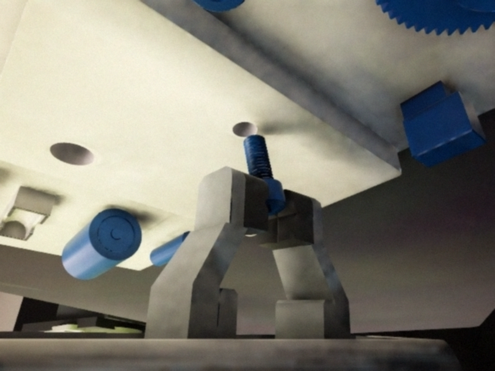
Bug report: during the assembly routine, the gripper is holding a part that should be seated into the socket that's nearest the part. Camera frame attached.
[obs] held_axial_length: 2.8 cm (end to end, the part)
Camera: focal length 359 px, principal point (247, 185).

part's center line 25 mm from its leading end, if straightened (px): (254, 202)

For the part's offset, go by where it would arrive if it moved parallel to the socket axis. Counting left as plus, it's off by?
-3 mm
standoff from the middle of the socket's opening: 5 mm
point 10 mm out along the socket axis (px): (244, 152)
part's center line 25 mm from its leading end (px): (265, 200)
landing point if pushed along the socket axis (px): (253, 129)
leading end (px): (254, 140)

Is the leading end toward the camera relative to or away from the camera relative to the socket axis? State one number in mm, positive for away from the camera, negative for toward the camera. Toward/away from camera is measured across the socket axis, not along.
0

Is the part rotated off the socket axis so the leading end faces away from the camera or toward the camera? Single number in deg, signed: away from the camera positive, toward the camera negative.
1

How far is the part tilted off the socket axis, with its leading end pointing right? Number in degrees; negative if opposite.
-8
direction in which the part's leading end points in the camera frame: [-0.15, -0.85, 0.50]
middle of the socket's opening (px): (244, 130)
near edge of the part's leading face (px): (254, 133)
